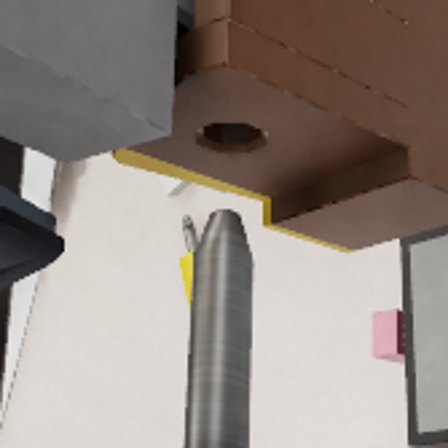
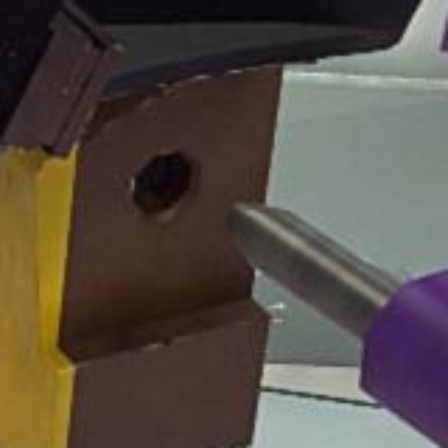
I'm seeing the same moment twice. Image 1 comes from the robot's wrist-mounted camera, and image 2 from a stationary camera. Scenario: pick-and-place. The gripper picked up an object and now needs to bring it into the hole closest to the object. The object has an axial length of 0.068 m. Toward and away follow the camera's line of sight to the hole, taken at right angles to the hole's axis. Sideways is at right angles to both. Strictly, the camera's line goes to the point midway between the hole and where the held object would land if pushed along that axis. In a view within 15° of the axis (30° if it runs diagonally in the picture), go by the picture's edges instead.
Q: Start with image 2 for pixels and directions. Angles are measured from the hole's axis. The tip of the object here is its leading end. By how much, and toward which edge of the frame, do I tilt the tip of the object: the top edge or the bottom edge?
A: 6° toward the top edge

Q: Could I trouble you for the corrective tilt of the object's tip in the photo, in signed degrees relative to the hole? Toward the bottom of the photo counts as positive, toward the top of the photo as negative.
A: -6°
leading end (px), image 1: [225, 214]
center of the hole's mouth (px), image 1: [231, 137]
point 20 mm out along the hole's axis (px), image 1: [228, 292]
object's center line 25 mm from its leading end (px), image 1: [217, 423]
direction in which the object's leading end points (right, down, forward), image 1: [-0.02, -0.92, 0.40]
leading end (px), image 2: [237, 215]
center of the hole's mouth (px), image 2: [165, 186]
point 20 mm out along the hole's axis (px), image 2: [265, 280]
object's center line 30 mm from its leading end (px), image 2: [418, 339]
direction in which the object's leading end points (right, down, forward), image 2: [-0.55, -0.43, 0.72]
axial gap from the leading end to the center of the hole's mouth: 11.2 mm
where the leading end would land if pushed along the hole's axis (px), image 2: [182, 164]
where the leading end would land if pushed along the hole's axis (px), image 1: [226, 127]

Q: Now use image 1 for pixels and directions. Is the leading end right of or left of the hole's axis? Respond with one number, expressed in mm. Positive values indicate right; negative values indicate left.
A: -0.6

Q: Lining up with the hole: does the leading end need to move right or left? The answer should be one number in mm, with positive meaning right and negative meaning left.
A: 0.6

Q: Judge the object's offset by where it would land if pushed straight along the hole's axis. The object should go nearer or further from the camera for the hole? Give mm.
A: Further, 3.0 mm.

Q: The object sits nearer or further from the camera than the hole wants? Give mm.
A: Nearer, 3.0 mm.

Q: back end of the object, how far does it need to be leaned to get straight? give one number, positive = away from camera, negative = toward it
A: +6°

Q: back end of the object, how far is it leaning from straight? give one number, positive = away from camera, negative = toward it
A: -6°
